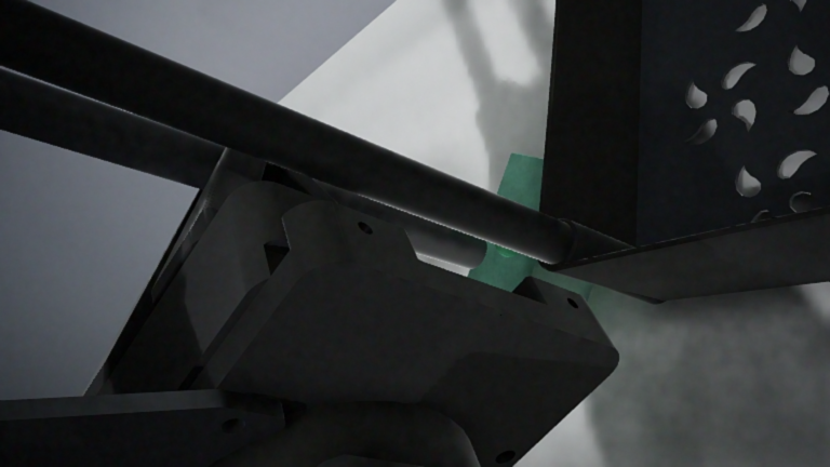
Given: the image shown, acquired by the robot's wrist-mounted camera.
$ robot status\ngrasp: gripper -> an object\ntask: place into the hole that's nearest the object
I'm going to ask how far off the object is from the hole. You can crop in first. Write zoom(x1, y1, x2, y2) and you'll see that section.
zoom(400, 130, 620, 350)
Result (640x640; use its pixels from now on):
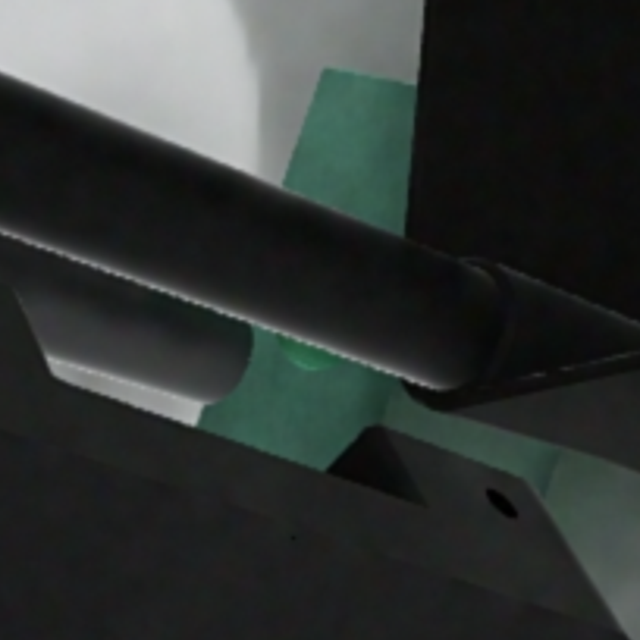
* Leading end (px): (216, 351)
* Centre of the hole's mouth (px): (329, 294)
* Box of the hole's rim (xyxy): [274, 219, 387, 369]
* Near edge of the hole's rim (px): (381, 311)
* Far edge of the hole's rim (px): (280, 278)
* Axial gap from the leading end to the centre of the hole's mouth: 13 mm
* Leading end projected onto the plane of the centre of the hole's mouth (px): (299, 380)
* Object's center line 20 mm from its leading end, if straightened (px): (82, 305)
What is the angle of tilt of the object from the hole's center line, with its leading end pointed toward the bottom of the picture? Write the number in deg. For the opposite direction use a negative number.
-1
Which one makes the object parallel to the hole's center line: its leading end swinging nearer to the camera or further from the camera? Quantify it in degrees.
Nearer, 3°
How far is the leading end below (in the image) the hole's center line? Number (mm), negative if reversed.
11
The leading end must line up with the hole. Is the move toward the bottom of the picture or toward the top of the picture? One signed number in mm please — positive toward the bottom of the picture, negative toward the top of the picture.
-11
